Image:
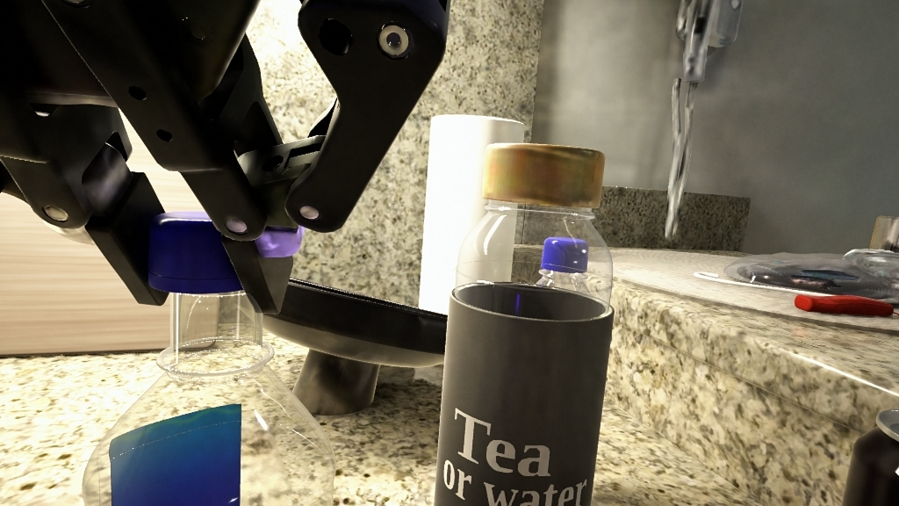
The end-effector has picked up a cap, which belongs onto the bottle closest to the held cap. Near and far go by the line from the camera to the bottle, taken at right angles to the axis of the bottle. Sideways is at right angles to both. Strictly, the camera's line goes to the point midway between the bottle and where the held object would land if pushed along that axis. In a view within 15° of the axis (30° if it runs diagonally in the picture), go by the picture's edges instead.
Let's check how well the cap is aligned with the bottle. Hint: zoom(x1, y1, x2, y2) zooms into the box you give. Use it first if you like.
zoom(90, 180, 330, 420)
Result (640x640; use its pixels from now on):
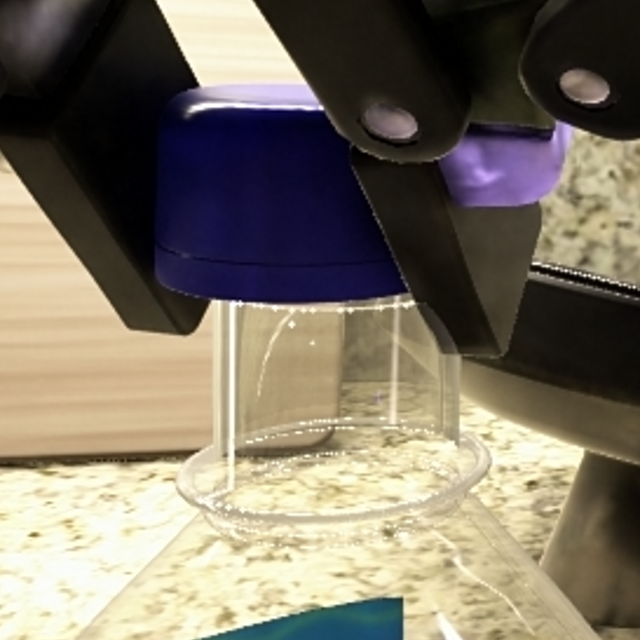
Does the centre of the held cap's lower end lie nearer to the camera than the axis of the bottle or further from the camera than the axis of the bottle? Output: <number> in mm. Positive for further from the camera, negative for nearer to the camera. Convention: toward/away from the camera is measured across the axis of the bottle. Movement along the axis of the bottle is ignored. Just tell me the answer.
2.2
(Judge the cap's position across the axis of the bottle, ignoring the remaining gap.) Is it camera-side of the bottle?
No.
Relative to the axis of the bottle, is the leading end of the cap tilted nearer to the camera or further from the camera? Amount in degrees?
1° further
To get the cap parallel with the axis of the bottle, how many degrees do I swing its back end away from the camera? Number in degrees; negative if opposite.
1
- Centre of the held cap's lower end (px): [310, 272]
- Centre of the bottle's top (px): [341, 284]
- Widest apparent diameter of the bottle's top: 252 px
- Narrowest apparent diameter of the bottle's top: 51 px
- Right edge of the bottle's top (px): [463, 282]
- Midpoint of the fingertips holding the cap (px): [351, 275]
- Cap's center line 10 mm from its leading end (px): [311, 183]
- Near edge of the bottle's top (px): [342, 312]
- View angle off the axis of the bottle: 77°
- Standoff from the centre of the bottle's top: 1.0 mm
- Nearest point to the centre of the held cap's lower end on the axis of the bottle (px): [341, 276]
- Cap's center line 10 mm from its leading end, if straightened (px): [311, 183]
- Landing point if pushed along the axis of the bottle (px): [310, 281]
